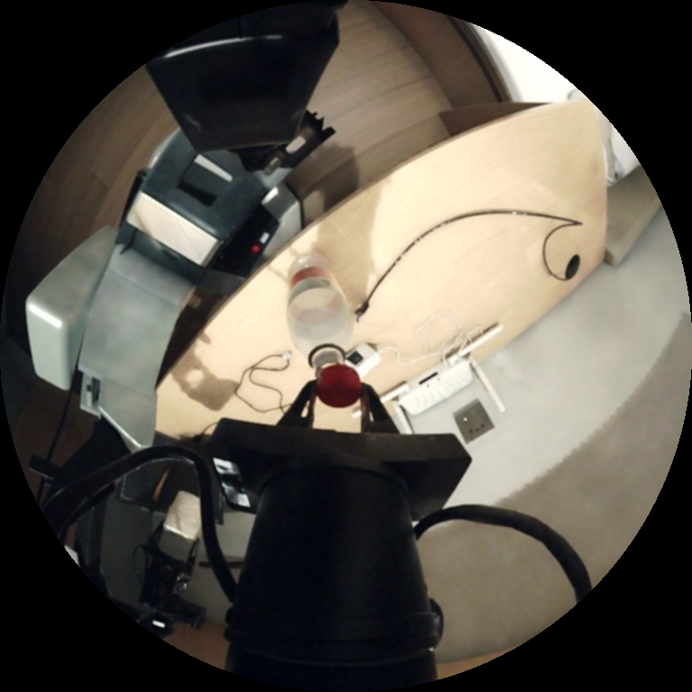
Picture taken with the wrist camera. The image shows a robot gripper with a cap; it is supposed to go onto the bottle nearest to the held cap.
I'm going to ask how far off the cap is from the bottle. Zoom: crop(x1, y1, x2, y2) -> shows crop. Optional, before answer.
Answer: crop(260, 310, 370, 420)
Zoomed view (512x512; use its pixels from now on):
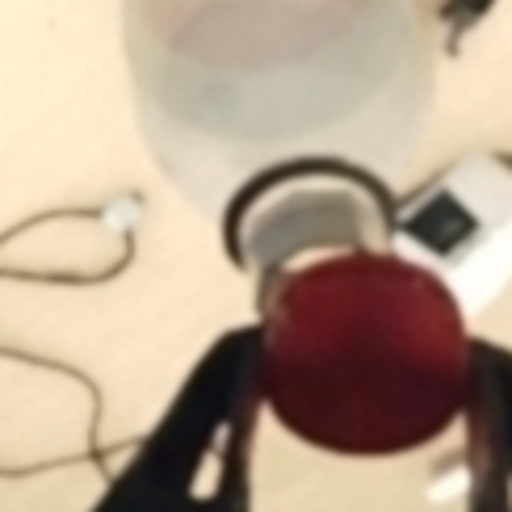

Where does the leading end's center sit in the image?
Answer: x=367, y=321

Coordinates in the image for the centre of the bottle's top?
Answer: x=324, y=292

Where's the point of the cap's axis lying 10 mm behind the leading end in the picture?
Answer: x=365, y=371

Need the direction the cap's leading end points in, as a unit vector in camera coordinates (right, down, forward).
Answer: [0.01, -0.65, 0.76]

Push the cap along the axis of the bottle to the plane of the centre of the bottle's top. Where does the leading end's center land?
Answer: x=348, y=245

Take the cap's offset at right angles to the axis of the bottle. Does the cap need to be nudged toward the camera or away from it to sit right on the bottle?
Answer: Away from it

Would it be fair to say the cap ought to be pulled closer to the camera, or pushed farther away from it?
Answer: pushed

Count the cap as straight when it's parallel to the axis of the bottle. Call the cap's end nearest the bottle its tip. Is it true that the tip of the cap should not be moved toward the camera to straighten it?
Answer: No

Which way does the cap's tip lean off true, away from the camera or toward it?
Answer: Away

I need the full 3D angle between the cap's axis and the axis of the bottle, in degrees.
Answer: 13
